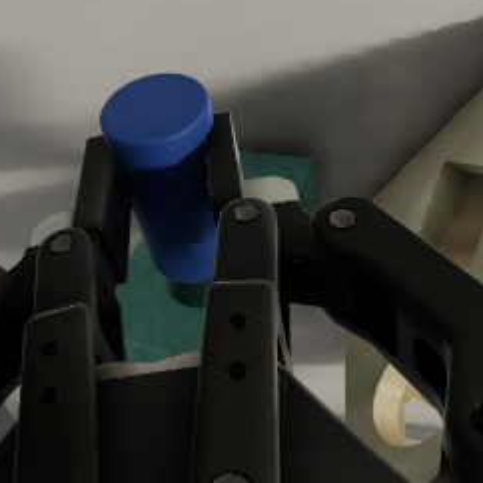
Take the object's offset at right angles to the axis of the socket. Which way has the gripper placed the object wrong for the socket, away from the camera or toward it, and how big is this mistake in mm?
Toward the camera, 7 mm.
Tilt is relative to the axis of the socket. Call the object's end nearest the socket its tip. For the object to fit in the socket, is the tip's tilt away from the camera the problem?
Yes
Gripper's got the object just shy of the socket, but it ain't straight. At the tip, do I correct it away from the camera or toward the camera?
Toward
